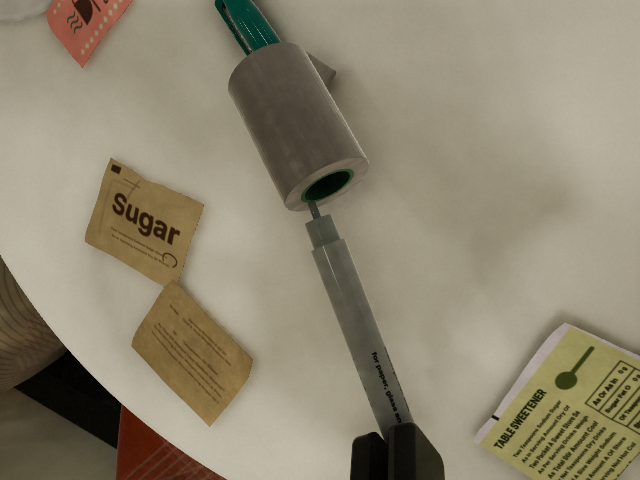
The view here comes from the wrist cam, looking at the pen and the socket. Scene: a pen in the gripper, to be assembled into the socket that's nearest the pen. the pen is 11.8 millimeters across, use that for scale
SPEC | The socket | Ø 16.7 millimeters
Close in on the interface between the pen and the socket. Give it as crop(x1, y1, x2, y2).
crop(160, 110, 380, 330)
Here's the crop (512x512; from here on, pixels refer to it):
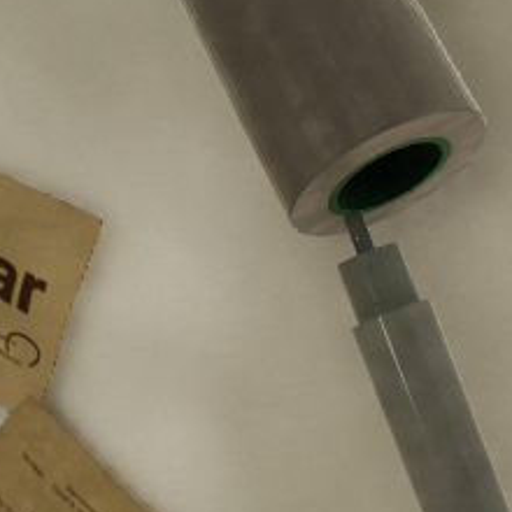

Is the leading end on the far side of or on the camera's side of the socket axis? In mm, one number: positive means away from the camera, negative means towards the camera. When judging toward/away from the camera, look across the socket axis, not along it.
-2.7

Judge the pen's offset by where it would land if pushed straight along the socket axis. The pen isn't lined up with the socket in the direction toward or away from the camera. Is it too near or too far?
Too near

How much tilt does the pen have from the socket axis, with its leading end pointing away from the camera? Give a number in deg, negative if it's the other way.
-11

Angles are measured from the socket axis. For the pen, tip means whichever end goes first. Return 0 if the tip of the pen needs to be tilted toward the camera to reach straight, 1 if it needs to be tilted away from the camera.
1

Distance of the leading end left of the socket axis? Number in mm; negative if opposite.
7.0

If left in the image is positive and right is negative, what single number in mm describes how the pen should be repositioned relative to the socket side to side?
-7.0 mm

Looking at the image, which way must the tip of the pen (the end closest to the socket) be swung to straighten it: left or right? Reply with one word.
left

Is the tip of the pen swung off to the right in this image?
Yes.

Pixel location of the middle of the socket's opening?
(390, 177)

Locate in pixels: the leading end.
(350, 210)

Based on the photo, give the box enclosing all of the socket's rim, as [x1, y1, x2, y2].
[336, 142, 442, 210]

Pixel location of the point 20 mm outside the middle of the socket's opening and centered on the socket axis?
(455, 299)

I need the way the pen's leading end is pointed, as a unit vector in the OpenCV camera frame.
[-0.36, -0.93, 0.07]

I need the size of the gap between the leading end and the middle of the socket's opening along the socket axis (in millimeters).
2.6 mm

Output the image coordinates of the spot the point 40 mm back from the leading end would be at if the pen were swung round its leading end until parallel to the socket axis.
(485, 471)

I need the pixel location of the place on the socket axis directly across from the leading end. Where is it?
(398, 192)

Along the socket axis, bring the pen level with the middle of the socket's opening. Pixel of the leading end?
(342, 195)
